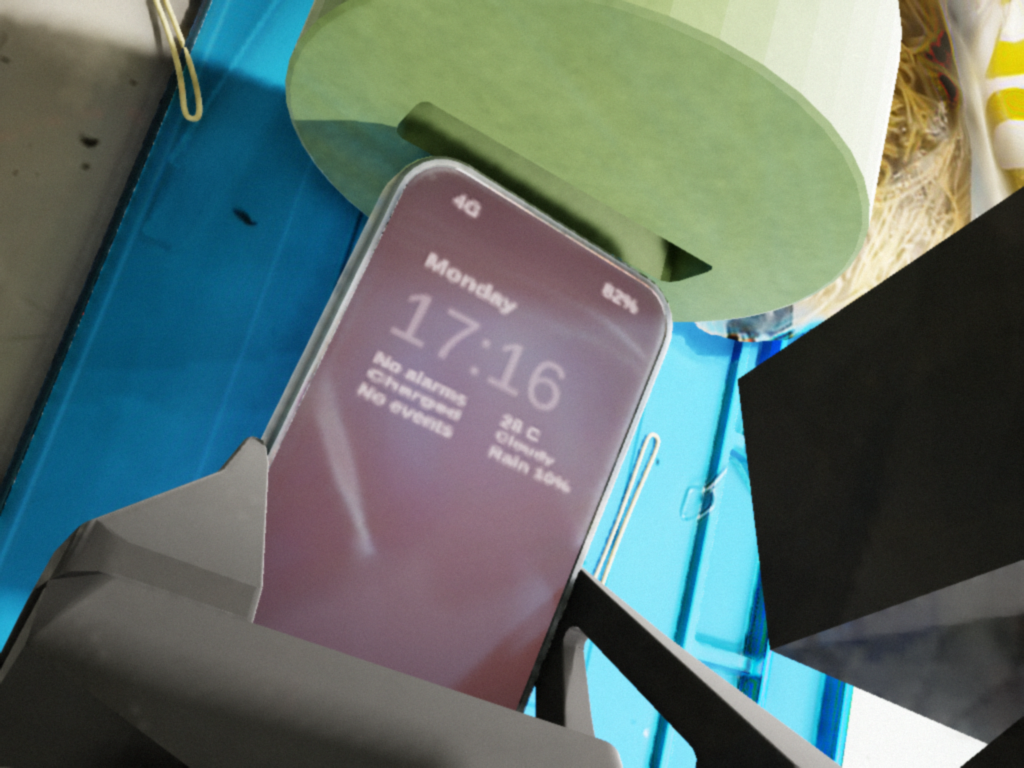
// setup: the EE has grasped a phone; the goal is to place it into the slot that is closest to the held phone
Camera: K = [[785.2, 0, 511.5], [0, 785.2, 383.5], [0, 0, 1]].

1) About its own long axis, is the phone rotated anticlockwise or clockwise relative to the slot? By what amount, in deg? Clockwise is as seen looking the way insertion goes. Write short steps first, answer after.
Across its leading end, its midline runs from (439, 155) to (654, 289)
Matched to the slot, that would run from (441, 153) to (651, 290)
So it's rolled about 2° anticlockwise
Answer: Anticlockwise, 2°
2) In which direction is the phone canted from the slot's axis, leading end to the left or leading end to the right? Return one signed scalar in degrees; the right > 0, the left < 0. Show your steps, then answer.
Leading end at (553, 226)
50 mm back along its center line: (466, 424)
If it were straight, that would be at (492, 431)
The difference has a component of 27.0 px to the left
At about 4.61 px/mm, that's 27.0 / 4.61 = 5.9 mm
Its back end leans asin(5.9 / 50) = 7° that way, so its leading end points to the right
Answer: 7
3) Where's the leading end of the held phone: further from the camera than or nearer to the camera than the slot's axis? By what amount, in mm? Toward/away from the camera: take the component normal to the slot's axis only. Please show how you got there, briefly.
Leading end at (553, 226), slot at (561, 204)
Gap along the axis ≈ 5.0 mm
Pushed straight in, it lands at (559, 207)
Its miss has a component of 4.5 px further from the camera
Scale that way ≈ 2.07 px/mm
Offset = 4.5 / 2.07 = 2.2 mm
Answer: Further, 2.2 mm
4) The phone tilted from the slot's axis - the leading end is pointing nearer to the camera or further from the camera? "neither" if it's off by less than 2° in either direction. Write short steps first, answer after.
If it were straight, the phone would be seen about 64° from end-on
It's seen about 68° from end-on
Its back end leans 68 - 64 = 4° further from the camera, so its leading end points nearer to the camera
Answer: Nearer
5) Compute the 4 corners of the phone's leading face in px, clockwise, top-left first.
(430, 162), (448, 147), (669, 286), (640, 292)
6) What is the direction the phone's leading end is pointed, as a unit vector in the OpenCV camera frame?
[0.39, -0.90, 0.18]
